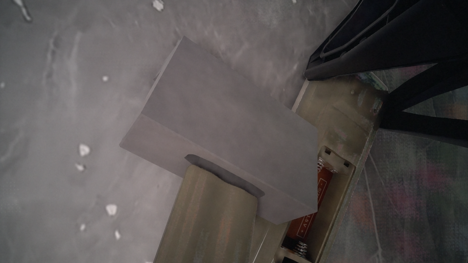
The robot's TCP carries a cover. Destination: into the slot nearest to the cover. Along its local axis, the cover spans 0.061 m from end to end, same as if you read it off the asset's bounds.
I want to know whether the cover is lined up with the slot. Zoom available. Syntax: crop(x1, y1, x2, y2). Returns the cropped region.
crop(120, 113, 270, 263)
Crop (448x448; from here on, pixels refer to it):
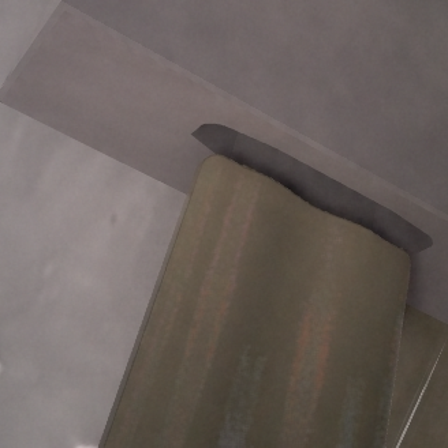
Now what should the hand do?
It's lined up and straight, so push it straight in.
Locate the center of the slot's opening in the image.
(318, 191)
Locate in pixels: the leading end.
(314, 196)
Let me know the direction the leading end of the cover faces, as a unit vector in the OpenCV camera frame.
[0.18, -0.75, 0.64]
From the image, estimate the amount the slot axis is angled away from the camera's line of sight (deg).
60.0
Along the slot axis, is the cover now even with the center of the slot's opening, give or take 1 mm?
Yes
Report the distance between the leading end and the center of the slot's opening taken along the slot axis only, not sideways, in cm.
0.05
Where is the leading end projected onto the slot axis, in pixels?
(317, 195)
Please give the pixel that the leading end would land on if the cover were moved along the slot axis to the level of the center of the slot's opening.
(315, 192)
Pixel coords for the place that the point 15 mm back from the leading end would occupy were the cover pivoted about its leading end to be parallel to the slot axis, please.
(279, 342)
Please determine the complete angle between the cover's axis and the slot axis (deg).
0.6
